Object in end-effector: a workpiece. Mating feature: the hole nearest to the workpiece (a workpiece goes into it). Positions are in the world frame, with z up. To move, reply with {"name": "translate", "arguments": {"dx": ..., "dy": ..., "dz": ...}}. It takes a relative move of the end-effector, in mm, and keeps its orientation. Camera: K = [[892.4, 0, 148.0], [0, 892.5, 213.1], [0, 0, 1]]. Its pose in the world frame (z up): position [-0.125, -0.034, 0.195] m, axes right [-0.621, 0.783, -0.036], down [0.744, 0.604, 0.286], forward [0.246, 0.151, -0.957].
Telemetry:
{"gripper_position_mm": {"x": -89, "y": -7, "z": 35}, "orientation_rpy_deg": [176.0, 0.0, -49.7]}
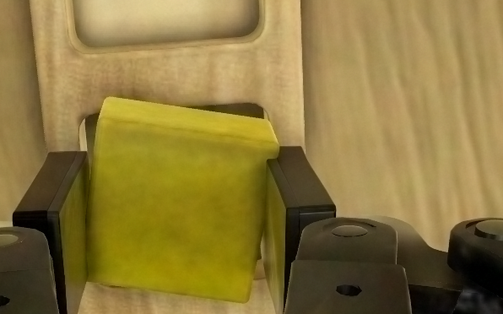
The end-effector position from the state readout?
{"x": -89, "y": -7, "z": 35}
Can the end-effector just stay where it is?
{"name": "translate", "arguments": {"dx": 0, "dy": 0, "dz": 0}}
